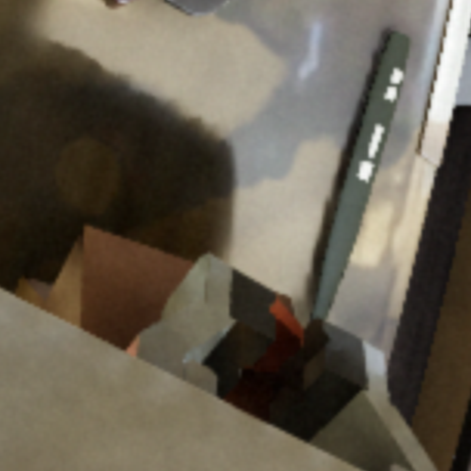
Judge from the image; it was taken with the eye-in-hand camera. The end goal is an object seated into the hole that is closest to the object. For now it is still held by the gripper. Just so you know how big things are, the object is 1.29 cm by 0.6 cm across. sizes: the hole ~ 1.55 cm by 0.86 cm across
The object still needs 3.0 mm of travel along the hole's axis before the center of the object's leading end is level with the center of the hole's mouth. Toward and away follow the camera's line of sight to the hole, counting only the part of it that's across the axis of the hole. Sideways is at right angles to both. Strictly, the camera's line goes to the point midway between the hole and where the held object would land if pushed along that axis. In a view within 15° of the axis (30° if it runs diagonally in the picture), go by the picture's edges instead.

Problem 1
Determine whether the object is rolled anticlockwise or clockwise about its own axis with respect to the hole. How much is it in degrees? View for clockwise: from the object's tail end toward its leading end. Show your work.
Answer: Across its leading end, its midline runs from (222, 342) to (276, 368)
Matched to the hole, that would run from (222, 345) to (276, 364)
So it's rolled about 9° clockwise
Answer: 9° clockwise

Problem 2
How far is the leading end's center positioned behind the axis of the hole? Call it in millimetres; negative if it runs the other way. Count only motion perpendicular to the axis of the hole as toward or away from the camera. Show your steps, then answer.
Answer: Leading end at (249, 355), hole at (261, 386)
Gap along the axis ≈ 3.0 mm
Pushed straight in, it lands at (242, 365)
Its miss has a component of 5.7 px away from the viewer
Scale that way ≈ 2.98 px/mm
Offset = 5.7 / 2.98 = 1.9 mm
Answer: 1.9

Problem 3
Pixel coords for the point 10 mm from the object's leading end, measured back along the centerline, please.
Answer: (276, 321)

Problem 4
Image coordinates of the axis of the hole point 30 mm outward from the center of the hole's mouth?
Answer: (343, 278)

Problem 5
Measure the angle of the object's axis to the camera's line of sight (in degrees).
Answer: 55
